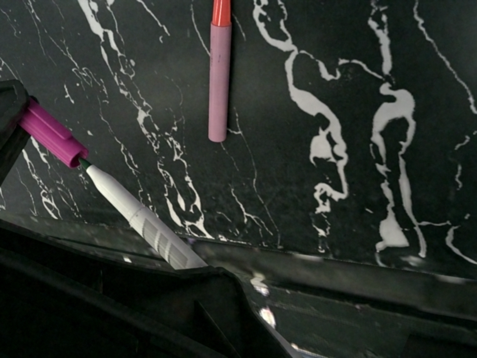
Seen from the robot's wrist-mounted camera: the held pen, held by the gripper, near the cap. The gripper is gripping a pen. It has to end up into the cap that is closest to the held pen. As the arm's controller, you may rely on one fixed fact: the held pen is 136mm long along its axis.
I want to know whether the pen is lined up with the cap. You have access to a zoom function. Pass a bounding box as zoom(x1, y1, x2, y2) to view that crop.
zoom(40, 120, 140, 220)
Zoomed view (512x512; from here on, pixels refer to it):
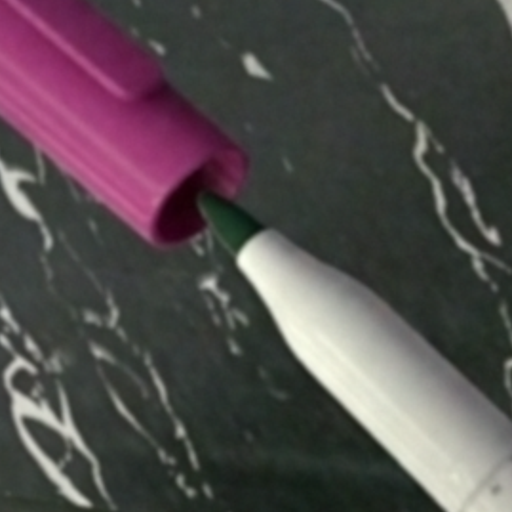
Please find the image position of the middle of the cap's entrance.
(200, 198)
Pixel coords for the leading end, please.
(201, 193)
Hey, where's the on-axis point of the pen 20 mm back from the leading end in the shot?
(365, 353)
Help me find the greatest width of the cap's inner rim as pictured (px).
112
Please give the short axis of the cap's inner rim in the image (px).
49
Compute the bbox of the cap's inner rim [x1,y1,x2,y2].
[156, 154, 242, 241]
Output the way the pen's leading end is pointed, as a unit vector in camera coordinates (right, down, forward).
[-0.73, -0.66, 0.17]
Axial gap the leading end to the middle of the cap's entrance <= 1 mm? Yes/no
yes
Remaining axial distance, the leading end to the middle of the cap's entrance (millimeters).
0.2 mm
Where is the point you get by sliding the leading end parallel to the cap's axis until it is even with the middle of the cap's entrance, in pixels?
(199, 191)
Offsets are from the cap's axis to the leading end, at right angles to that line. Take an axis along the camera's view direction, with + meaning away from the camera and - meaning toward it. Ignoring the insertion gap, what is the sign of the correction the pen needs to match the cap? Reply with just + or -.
+
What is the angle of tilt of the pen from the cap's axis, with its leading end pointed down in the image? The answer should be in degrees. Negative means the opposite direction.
-3
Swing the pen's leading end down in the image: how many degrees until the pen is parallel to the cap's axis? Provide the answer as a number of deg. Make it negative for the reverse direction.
3
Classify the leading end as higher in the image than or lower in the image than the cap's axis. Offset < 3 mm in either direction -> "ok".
ok
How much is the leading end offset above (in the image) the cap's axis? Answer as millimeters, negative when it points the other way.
0.3
